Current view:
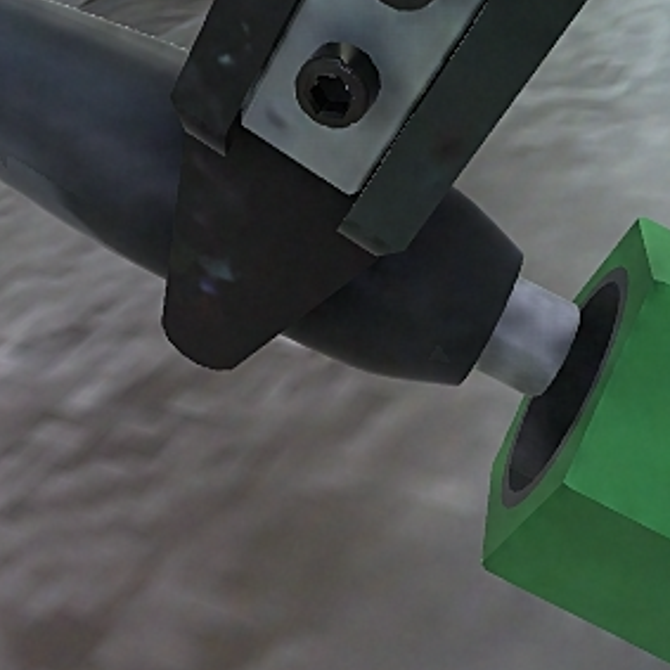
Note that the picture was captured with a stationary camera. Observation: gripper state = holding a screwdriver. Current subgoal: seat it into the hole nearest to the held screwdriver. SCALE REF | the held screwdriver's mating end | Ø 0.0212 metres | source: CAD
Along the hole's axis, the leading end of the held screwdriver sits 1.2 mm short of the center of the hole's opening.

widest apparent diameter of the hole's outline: 232 px
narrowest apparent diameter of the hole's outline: 49 px
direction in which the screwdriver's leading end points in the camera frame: [0.90, 0.44, -0.03]
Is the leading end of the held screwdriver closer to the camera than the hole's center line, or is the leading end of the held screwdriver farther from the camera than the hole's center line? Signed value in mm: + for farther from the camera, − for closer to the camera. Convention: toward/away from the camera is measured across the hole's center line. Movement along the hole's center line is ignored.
3
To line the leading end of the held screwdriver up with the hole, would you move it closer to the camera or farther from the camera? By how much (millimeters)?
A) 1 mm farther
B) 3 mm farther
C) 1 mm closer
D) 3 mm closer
D
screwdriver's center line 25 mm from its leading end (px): [333, 241]
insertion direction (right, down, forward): [0.89, 0.45, -0.02]
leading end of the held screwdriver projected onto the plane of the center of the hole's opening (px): [568, 358]
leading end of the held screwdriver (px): [557, 353]
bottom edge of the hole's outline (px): [510, 490]
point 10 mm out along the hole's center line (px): [469, 338]
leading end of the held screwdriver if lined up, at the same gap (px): [550, 379]
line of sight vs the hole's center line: 78°
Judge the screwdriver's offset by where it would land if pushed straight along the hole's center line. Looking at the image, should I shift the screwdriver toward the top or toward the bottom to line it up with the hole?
Shift it toward the bottom of the image.
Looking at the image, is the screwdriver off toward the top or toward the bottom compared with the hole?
It's off toward the top of the image.
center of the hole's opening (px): [562, 385]
